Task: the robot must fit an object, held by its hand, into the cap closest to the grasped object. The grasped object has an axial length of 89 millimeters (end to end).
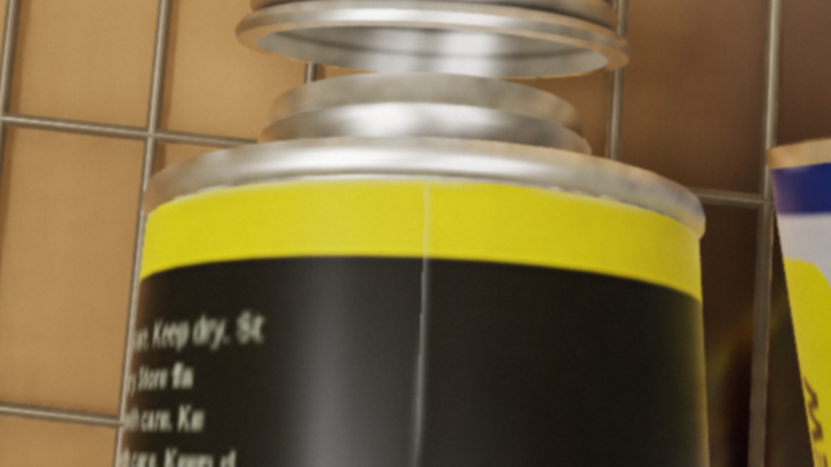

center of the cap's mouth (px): (431, 54)
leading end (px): (424, 122)
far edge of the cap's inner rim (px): (429, 75)
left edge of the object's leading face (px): (269, 116)
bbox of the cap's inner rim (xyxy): [257, 25, 608, 77]
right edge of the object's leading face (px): (581, 127)
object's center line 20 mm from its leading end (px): (419, 278)
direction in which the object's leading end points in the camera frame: [0.04, -0.94, 0.33]
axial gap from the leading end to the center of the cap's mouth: 0.0081 m
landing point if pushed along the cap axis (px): (428, 59)

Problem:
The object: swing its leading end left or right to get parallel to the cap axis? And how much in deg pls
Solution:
1° right

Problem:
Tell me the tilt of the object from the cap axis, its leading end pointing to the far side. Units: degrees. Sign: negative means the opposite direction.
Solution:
12

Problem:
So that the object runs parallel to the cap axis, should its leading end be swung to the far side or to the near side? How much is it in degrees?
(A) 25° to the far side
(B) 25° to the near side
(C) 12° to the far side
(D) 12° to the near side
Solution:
D

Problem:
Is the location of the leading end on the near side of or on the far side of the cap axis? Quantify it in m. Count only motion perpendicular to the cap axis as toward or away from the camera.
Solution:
0.0047 m to the far side
